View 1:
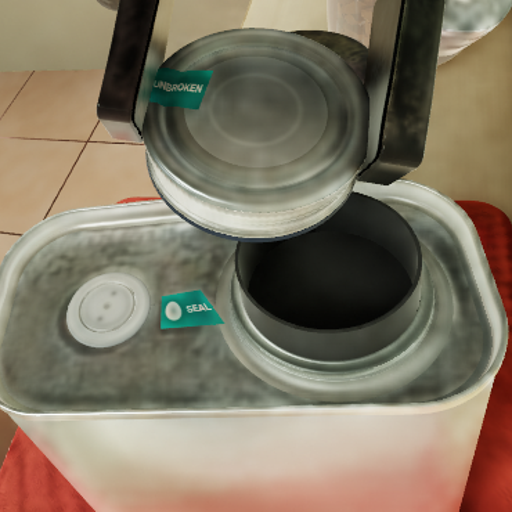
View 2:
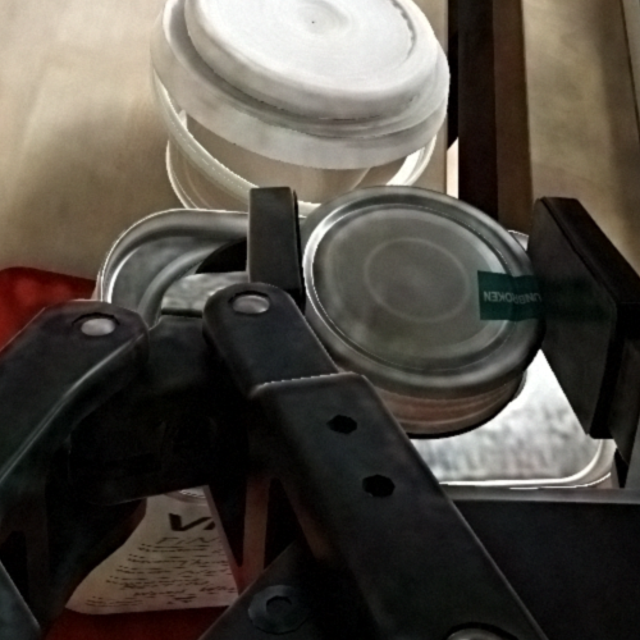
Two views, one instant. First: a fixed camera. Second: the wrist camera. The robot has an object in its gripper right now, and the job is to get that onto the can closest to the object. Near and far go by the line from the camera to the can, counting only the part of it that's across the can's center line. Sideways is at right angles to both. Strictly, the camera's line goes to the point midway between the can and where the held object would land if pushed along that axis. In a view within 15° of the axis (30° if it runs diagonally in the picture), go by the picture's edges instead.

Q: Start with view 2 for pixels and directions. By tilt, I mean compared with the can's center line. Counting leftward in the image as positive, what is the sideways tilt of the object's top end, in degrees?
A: 16°

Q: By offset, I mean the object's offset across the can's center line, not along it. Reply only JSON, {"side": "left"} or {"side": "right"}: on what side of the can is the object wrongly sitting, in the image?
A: {"side": "right"}

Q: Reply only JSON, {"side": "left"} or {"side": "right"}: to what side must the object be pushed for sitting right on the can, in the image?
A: {"side": "left"}

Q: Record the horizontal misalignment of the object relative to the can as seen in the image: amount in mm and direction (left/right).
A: 16.0 mm right
